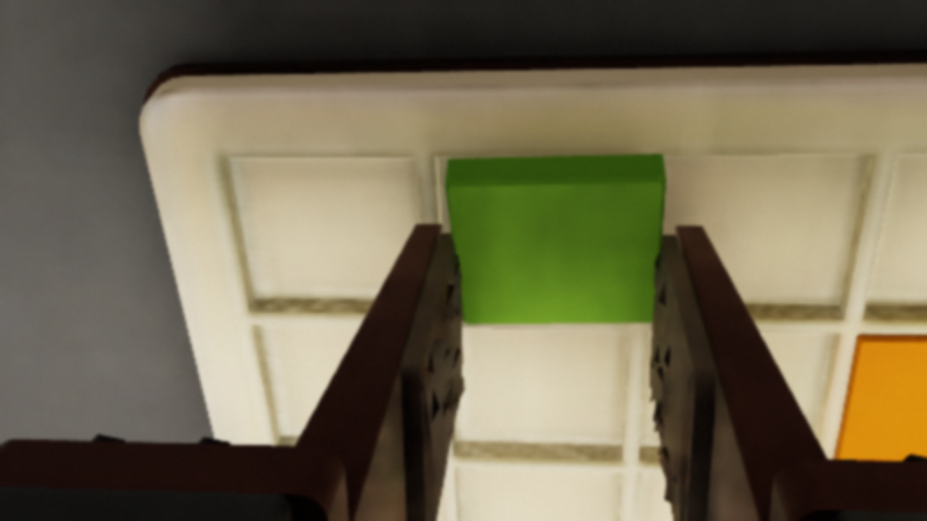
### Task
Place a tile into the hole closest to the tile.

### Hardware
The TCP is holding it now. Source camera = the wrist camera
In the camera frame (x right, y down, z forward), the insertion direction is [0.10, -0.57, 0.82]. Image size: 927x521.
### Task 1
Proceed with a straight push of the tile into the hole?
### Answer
No. Swing the tile's rear end 2.2° to the left and 11.6° toward the viewer, pivoting on its leading end. Move the tile 2.6 mm to the left and 4.7 mm away from the viewer. Then guide it straight in.

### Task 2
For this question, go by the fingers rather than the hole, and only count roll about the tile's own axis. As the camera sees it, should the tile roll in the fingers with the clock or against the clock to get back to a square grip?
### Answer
with the clock

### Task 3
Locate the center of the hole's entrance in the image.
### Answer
[536, 239]

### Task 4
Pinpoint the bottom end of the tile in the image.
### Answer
[556, 233]

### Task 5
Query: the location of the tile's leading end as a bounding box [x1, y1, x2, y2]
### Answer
[446, 153, 664, 300]

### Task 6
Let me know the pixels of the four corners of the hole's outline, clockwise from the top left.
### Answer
[432, 152], [642, 154], [632, 320], [443, 315]

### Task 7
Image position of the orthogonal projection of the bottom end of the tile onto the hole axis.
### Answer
[534, 261]

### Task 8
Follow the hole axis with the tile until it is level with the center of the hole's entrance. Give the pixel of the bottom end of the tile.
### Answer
[557, 211]
